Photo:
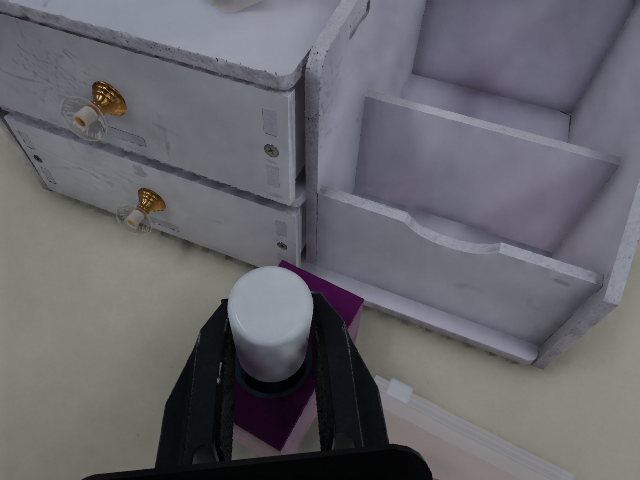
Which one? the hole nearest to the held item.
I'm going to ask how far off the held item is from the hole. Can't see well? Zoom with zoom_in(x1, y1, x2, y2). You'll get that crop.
zoom_in(160, 250, 340, 430)
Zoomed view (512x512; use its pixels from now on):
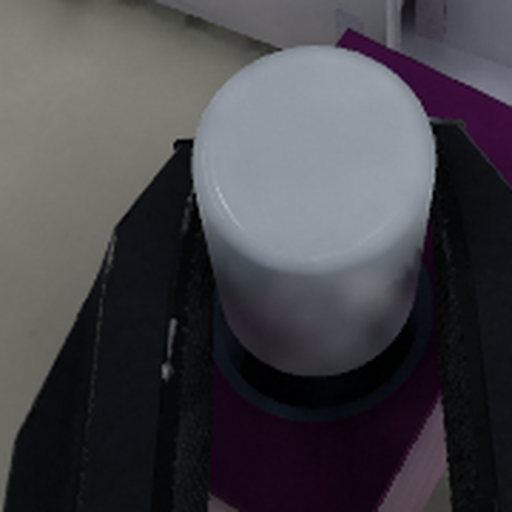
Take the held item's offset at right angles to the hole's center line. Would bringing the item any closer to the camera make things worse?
No
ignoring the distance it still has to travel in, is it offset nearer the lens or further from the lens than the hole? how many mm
further from the lens, 0.9 mm
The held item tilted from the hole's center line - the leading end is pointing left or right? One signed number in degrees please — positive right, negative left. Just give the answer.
-2
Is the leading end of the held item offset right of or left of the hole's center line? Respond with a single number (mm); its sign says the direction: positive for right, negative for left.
0.4
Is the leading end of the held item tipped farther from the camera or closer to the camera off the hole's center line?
Farther
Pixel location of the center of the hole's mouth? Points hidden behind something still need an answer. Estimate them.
(320, 307)
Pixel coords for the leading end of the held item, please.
(318, 276)
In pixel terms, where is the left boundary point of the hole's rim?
(219, 327)
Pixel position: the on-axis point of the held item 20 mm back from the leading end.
(317, 224)
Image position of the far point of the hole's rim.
(305, 216)
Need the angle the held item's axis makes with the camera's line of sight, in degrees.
16
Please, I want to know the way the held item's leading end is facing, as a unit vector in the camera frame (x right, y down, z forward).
[-0.08, 0.49, 0.87]
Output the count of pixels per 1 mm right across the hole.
8.0
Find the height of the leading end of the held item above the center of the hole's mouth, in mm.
7.5
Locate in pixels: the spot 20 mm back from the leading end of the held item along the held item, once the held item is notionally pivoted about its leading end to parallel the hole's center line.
(306, 204)
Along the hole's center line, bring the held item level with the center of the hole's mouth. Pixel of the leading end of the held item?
(322, 299)
